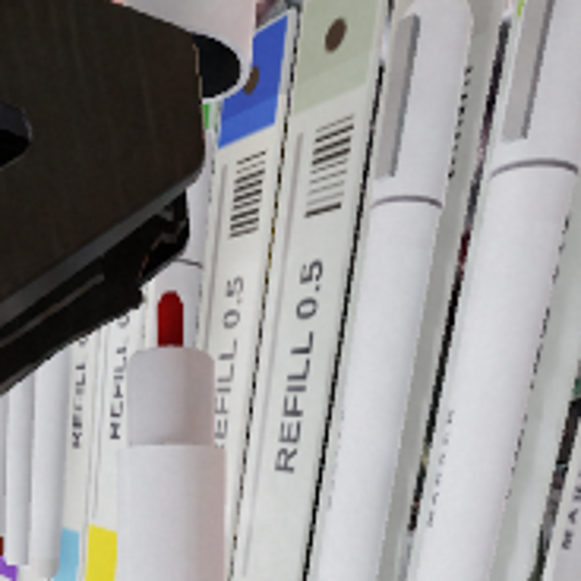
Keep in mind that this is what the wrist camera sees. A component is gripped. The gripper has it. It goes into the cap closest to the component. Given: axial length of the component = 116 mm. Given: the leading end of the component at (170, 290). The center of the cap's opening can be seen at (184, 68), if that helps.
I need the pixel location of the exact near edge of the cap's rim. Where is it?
(187, 31)
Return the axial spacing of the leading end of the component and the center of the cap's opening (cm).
1.94 cm
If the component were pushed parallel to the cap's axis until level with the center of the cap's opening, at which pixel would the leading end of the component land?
(184, 101)
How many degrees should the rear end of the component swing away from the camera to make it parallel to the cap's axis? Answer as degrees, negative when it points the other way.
+2.8
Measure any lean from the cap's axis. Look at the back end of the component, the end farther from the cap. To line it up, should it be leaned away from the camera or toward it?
Away
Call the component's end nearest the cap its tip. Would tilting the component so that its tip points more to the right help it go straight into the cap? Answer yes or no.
yes
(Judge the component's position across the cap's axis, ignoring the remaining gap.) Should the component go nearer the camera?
Yes
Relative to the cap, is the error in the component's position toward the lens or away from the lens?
Away from the lens
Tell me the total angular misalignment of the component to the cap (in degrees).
5.6°
